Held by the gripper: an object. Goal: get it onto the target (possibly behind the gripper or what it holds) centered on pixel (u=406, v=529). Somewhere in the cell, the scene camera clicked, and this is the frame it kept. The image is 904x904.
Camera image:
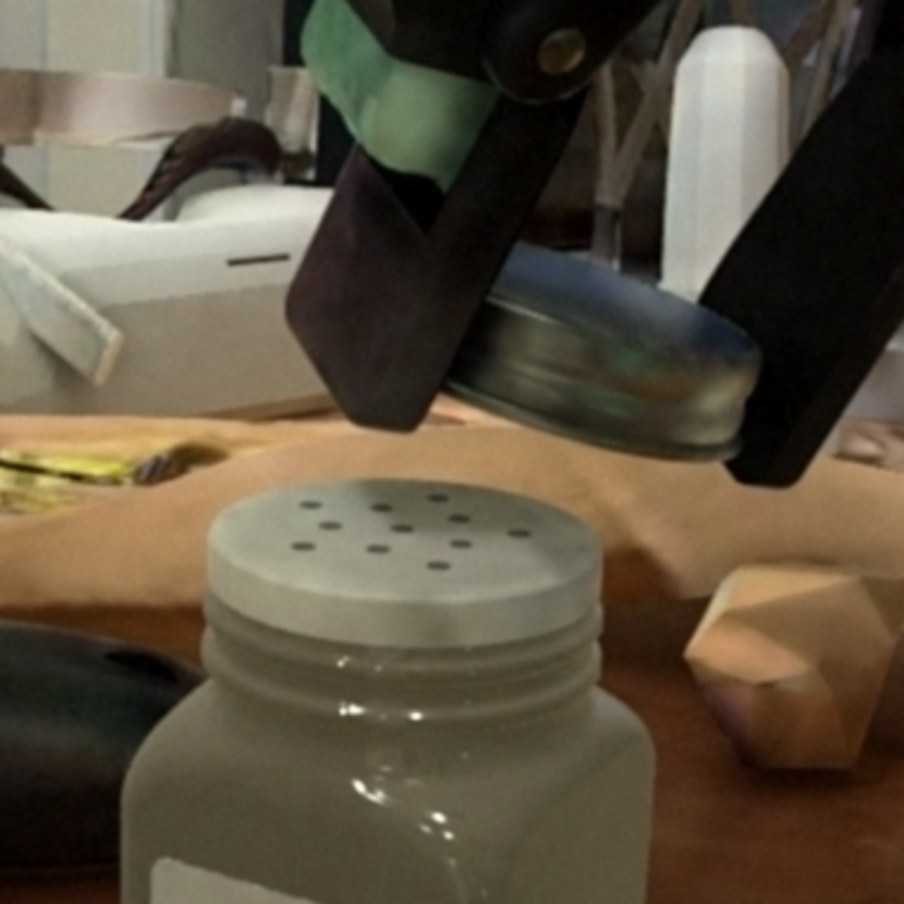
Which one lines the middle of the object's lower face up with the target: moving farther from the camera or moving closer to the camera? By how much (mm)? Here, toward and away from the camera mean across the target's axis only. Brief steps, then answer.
Leading end at (540, 385), target at (406, 529)
Gap along the axis ≈ 10.2 mm
Pushed straight on, it lands at (535, 476)
Its miss has a component of 59.4 px farther from the camera
Scale that way ≈ 2.76 px/mm
Offset = 59.4 / 2.76 = 21.5 mm
Answer: closer, 21.5 mm
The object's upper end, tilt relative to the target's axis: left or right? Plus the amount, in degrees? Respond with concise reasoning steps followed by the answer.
Leading end at (540, 385)
10 mm back along its center line: (569, 297)
If it were straight, that would be at (545, 293)
The difference has a component of 23.9 px right
At about 9.44 px/mm, that's 23.9 / 9.44 = 2.5 mm
Its upper end leans asin(2.5 / 10) = 14° that way, so its leading end points left
Answer: right, 14 degrees
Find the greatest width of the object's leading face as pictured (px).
417 px
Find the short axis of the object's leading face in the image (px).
87 px
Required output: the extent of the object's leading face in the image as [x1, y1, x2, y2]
[341, 311, 738, 466]
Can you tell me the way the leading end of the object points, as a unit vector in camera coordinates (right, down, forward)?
[-0.30, 0.93, 0.23]
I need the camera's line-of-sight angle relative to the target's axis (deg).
73 degrees
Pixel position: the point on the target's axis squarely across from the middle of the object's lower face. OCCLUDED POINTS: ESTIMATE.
(410, 429)
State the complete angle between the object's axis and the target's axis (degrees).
15 degrees
